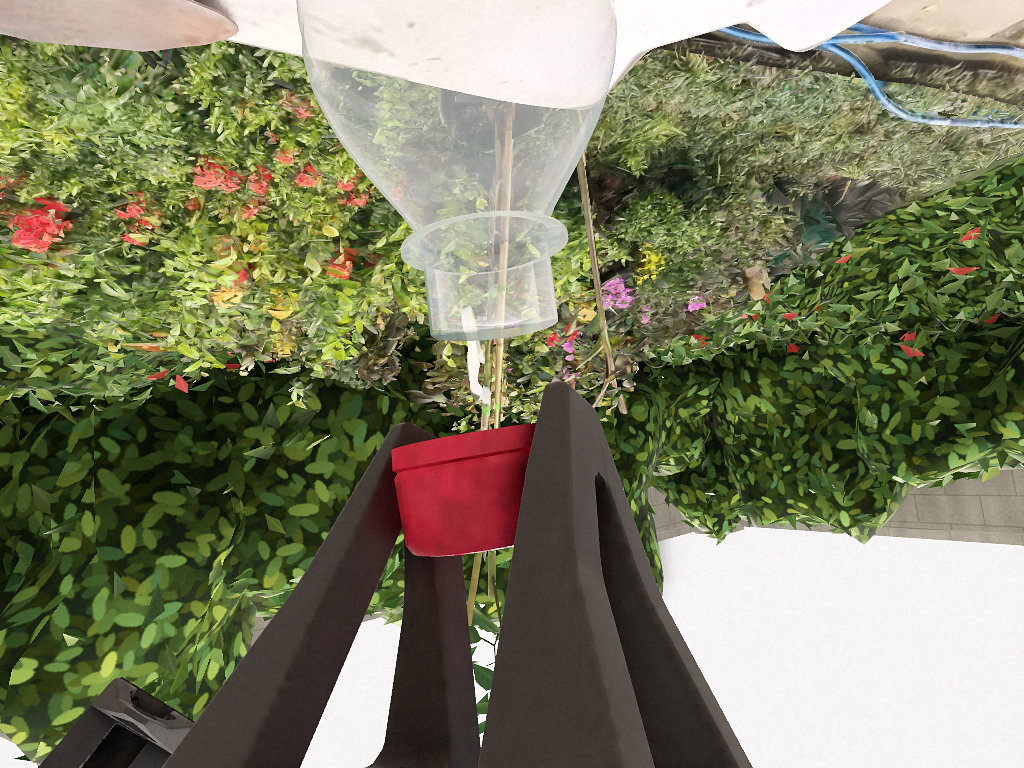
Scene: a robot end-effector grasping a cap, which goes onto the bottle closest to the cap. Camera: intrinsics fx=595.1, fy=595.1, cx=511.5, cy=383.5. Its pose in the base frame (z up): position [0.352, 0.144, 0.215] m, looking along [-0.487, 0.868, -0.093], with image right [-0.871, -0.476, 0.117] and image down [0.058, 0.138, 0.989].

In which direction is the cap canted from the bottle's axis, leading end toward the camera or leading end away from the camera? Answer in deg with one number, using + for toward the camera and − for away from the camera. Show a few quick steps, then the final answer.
If it were straight, the cap would be seen about 89° from end-on
It's seen about 87° from end-on
Its back end leans 89 - 87 = 2° toward the camera, so its leading end points away from the camera
Final answer: -2
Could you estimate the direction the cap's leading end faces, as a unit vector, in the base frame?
[0.02, 0.06, -1.00]
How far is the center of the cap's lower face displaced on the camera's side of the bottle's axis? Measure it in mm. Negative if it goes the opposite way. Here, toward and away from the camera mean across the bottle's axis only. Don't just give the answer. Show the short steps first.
Leading end at (481, 436), bottle at (494, 328)
Gap along the axis ≈ 20.7 mm
Pushed straight on, it lands at (468, 322)
Its miss has a component of 8.7 px toward the camera
Scale that way ≈ 1.04 px/mm
Offset = 8.7 / 1.04 = 8.4 mm
Final answer: 8.4
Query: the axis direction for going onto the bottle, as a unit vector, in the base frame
[0.00, 0.00, -1.00]
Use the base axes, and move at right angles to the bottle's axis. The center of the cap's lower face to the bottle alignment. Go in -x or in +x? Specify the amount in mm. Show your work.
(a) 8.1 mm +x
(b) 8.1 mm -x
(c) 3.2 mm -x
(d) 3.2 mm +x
Move right ≈ 4.8 mm, along [-0.89, -0.45, 0.00]
Move away from the camera ≈ 8.4 mm, along [-0.45, 0.89, 0.00]
x: 4.8 × -0.89 + 8.4 × -0.45 = -8.1 mm
Final answer: b
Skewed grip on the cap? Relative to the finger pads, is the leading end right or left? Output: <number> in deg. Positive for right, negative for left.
0
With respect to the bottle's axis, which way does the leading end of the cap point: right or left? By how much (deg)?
Left, 3 degrees
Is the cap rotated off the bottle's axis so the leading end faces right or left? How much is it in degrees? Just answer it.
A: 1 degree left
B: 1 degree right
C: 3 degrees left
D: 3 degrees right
C
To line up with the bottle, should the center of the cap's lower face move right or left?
Right
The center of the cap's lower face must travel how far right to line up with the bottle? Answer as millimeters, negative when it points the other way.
4.8
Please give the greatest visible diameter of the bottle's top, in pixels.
129 px
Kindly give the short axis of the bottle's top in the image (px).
24 px
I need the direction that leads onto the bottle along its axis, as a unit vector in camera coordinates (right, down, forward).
[-0.12, -0.99, 0.09]
